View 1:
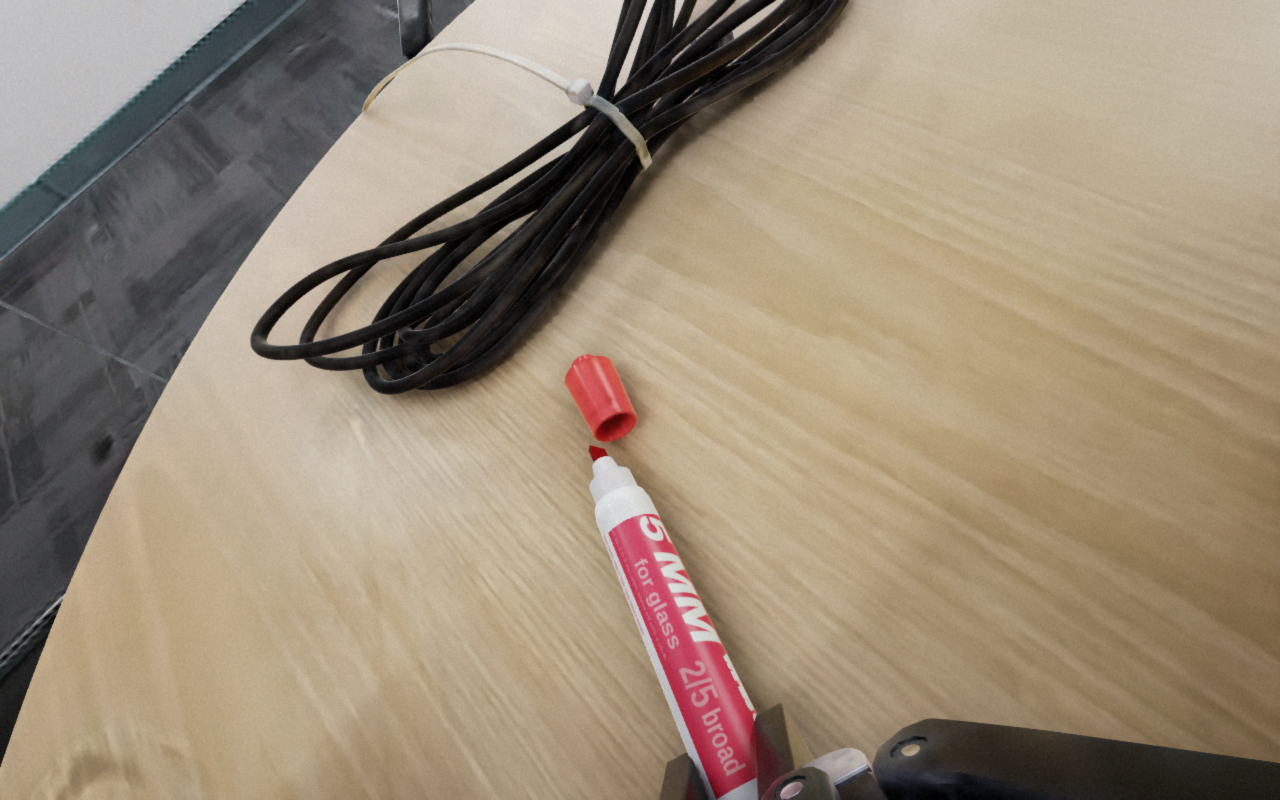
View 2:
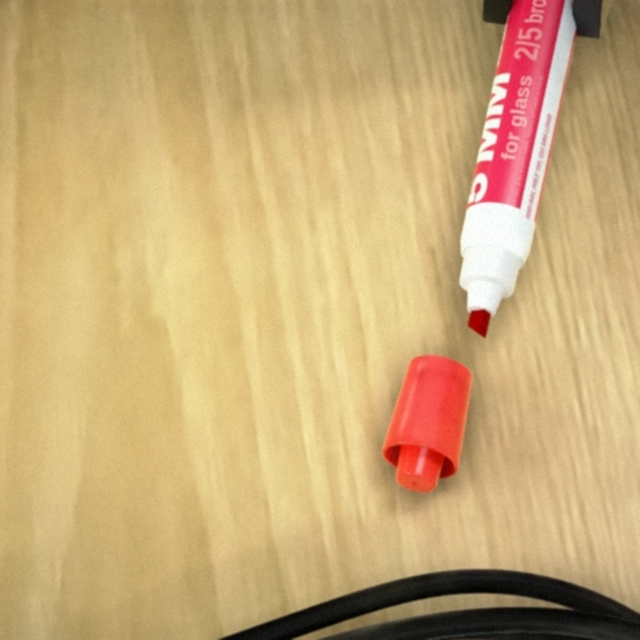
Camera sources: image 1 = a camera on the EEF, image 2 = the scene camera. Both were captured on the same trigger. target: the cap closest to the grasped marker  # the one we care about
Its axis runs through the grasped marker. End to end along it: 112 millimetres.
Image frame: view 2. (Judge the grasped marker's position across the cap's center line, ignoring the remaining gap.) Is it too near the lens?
Yes

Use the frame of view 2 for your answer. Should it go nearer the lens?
No

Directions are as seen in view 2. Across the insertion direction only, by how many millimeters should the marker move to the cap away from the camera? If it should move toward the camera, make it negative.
+8.3 mm

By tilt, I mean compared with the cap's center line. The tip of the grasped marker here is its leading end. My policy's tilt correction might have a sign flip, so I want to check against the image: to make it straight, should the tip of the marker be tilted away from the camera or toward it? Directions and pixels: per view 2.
The tip should be tilted toward the camera.

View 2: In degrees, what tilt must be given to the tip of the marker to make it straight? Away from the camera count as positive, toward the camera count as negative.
-3°

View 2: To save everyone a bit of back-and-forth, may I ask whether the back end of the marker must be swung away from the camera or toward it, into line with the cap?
Away

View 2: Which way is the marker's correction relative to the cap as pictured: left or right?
Left
